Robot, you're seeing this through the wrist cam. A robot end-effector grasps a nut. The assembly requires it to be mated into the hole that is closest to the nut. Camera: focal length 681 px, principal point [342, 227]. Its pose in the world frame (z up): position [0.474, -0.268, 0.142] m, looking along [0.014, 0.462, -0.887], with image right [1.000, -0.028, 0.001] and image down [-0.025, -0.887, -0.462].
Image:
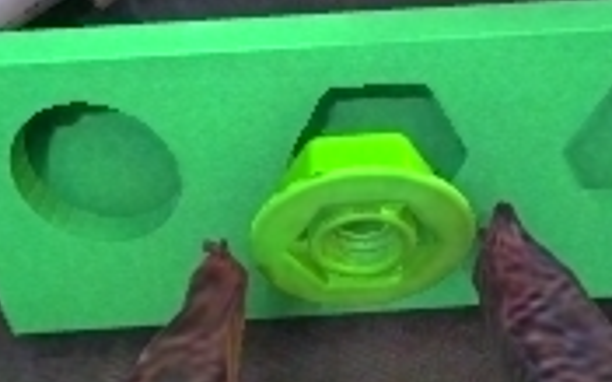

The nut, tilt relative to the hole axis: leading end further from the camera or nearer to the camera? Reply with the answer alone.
nearer

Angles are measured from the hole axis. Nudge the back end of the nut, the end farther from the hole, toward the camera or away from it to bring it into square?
Toward the camera

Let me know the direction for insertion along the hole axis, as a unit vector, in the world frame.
[-0.02, 0.91, -0.42]

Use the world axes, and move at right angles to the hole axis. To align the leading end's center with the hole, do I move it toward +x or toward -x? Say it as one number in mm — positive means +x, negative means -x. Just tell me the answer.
4.0

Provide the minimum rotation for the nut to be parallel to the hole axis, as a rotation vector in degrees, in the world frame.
[-14, -1, -1]

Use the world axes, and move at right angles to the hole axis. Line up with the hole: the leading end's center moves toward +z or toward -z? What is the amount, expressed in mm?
0.1 mm +z

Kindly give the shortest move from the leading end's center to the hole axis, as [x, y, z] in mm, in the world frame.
[4.0, 0.2, 0.1]
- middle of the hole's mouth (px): [377, 160]
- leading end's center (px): [356, 187]
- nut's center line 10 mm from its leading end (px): [361, 235]
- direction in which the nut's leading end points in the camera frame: [-0.07, -0.78, 0.62]
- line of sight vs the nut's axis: 49 degrees
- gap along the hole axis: 7.6 mm
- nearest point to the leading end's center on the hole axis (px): [381, 185]
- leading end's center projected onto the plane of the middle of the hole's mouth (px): [353, 162]
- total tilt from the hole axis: 14 degrees
